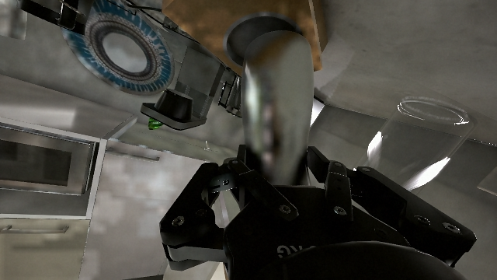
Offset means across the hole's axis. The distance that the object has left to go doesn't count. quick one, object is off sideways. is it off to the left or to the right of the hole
to the right
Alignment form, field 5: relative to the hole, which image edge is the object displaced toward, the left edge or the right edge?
Right edge
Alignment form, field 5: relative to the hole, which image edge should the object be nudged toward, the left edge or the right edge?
Left edge
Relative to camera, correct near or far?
Near
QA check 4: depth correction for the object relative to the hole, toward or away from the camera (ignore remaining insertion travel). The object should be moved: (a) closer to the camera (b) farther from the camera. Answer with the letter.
a
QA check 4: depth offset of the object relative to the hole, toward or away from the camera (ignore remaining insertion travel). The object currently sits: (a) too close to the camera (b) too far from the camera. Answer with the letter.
b
